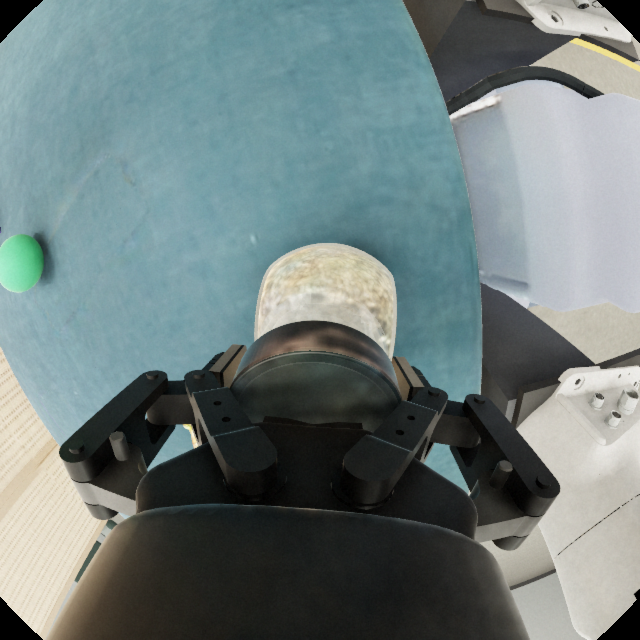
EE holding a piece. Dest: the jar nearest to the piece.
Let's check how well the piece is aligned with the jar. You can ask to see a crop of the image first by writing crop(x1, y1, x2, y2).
crop(220, 290, 470, 540)
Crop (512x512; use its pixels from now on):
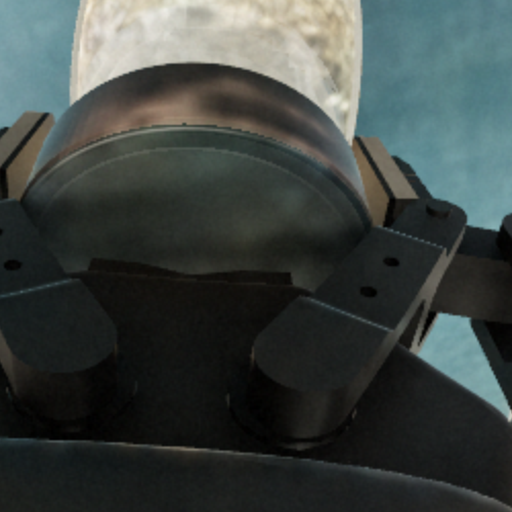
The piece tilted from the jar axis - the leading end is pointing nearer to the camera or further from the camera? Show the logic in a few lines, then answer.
If it were straight, the piece would be seen about 37° from end-on
It's seen about 40° from end-on
Its tail end leans 40 - 37 = 3° further from the camera, so its leading end points nearer to the camera
Answer: Nearer
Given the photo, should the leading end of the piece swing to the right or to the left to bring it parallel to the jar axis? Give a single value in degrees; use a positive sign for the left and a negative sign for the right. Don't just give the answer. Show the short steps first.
Leading end at [196, 207]
10 mm back along its center line: [194, 241]
If it were straight, that would be at [191, 239]
The difference has a component of 3.6 px to the right
At about 5.37 px/mm, that's 3.6 / 5.37 = 0.7 mm
Its tail end leans asin(0.7 / 10) = 4° that way, so its leading end points to the left
Answer: -4
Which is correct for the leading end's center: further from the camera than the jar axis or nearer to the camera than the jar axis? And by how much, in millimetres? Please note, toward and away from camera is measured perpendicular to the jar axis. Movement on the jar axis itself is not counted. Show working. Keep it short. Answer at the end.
Leading end at [196, 207], jar at [198, 185]
Gap along the axis ≈ 5.7 mm
Pushed straight on, it lands at [199, 191]
Its miss has a component of 5.4 px further from the camera
Scale that way ≈ 3.89 px/mm
Offset = 5.4 / 3.89 = 1.4 mm
Answer: Further, 1.4 mm
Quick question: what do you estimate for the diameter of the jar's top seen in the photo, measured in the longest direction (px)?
290 px
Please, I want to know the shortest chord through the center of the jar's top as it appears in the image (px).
237 px
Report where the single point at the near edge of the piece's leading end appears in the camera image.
[222, 62]
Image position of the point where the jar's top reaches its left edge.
[56, 158]
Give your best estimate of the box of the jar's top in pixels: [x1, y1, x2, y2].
[58, 49, 345, 289]
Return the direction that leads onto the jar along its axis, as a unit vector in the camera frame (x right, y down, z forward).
[0.09, -0.39, 0.92]
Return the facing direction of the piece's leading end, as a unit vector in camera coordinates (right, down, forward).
[0.03, -0.44, 0.90]
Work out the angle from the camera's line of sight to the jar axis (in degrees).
35°
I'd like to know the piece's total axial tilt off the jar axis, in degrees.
5°
